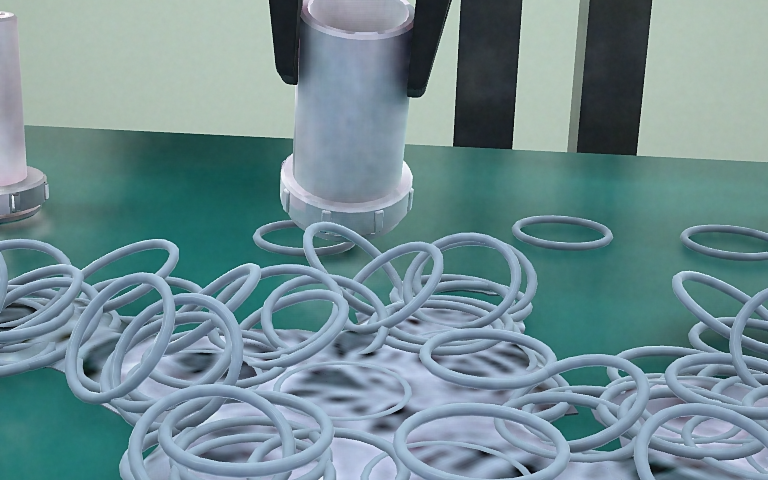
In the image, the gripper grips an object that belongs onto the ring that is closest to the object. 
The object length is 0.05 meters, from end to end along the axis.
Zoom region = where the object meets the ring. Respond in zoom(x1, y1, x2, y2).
zoom(70, 0, 480, 410)
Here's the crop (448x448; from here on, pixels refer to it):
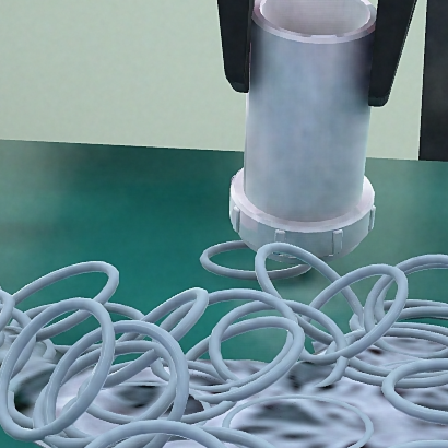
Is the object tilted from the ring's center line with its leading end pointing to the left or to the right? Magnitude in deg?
left, 1.8°
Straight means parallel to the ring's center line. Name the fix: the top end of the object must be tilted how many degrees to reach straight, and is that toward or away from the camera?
18.7 degrees away from the camera
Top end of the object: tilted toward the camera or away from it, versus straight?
Toward
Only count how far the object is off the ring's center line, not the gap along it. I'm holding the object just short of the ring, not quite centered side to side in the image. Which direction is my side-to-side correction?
Leftward.
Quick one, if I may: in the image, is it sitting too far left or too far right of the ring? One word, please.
right
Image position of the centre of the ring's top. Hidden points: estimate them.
(257, 255)
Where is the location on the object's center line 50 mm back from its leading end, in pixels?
(315, 12)
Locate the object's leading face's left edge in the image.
(236, 226)
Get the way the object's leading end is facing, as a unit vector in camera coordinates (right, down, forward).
[-0.08, 0.80, 0.59]
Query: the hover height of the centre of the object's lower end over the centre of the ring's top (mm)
5.9 mm
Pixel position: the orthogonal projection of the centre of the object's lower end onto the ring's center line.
(257, 228)
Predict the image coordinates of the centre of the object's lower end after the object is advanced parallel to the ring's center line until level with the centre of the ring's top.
(299, 256)
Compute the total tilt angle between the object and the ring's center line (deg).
18.8°
